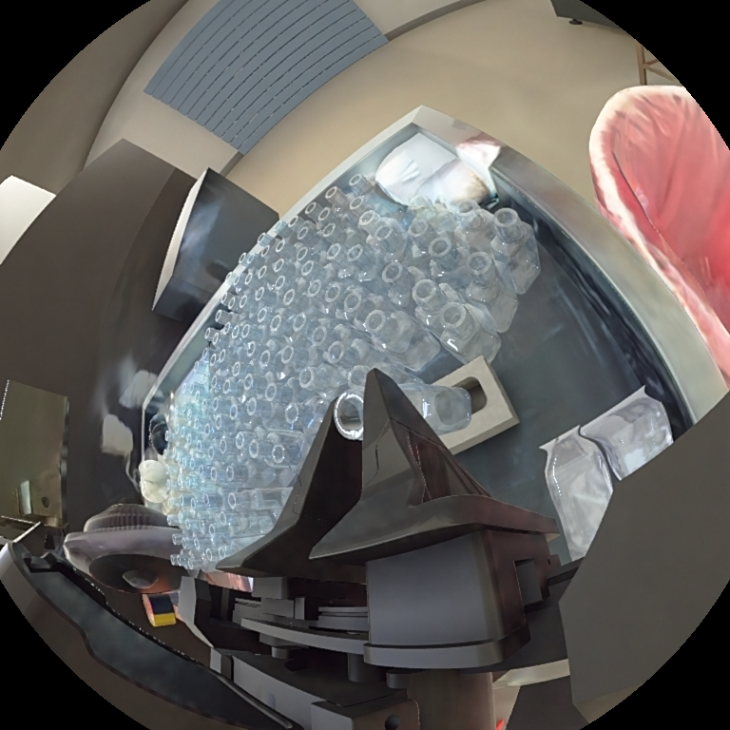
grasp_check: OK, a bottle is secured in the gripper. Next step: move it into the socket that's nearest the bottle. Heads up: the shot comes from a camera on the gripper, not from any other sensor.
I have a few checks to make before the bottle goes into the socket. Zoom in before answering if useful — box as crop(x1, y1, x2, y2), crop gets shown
crop(300, 290, 530, 520)
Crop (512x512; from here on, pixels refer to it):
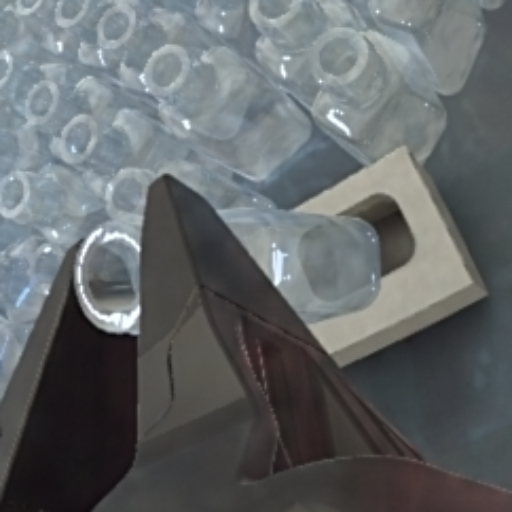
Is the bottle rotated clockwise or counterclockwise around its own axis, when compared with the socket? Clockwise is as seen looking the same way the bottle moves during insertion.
clockwise
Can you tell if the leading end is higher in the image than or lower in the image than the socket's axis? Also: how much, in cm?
0.8 cm lower
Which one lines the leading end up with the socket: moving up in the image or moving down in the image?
up
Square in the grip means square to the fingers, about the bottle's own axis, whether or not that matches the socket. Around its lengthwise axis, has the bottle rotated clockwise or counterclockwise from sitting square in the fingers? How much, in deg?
29° clockwise
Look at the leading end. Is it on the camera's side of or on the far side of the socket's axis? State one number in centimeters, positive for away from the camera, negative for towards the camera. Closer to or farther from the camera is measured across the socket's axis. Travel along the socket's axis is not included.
-0.3
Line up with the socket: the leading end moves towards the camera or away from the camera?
away
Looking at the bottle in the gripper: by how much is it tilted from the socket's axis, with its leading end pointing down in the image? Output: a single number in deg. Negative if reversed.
-9
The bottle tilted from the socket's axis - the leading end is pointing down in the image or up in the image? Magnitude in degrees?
9° up
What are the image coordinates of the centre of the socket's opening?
[354, 247]
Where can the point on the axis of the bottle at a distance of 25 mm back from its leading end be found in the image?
[277, 268]
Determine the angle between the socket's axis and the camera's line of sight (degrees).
19
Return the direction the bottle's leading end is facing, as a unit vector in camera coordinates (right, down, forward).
[0.63, 0.10, 0.77]
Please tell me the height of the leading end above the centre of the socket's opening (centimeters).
3.0
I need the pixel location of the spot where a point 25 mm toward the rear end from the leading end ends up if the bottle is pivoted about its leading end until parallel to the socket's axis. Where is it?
[283, 253]
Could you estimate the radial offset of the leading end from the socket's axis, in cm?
0.9
